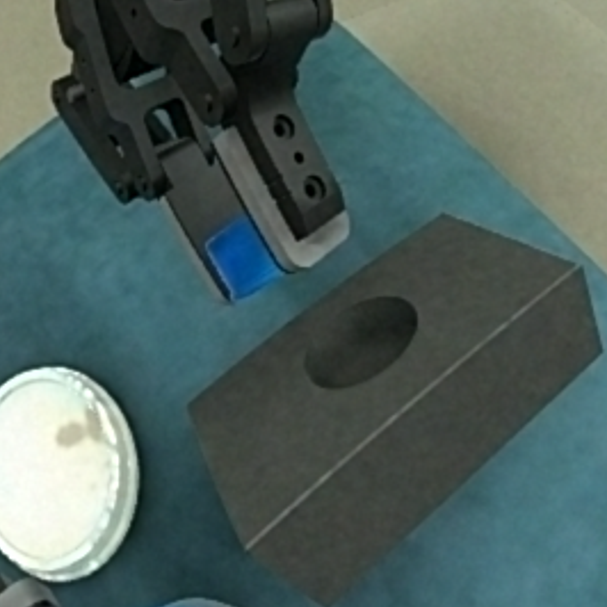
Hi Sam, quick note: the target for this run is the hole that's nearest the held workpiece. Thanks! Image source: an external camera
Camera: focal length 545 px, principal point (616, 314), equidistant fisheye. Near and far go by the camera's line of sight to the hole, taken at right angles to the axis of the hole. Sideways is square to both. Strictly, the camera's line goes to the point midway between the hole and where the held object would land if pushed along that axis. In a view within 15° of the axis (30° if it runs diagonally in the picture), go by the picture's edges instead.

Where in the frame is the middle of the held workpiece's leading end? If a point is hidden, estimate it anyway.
(281, 268)

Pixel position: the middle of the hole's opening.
(359, 339)

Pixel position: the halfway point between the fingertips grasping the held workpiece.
(271, 251)

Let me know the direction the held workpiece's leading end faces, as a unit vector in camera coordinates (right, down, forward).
[0.38, 0.81, 0.44]

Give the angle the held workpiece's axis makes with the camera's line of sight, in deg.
86 deg

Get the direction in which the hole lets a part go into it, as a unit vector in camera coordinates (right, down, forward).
[0.15, 0.74, 0.65]

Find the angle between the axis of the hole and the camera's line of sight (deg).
57 deg

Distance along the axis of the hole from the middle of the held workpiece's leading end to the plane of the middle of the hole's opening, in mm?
20.4 mm

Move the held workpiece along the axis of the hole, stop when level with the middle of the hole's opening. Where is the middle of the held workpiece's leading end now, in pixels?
(315, 325)

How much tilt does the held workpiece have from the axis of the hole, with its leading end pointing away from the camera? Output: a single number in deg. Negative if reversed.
-18

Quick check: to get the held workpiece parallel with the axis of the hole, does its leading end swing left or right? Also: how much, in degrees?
left, 2 deg

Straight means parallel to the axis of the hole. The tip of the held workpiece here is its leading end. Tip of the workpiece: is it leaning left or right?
Right.

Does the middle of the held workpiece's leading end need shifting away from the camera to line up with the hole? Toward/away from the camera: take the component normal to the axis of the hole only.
no

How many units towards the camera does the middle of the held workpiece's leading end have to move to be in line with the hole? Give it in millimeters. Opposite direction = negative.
19.2
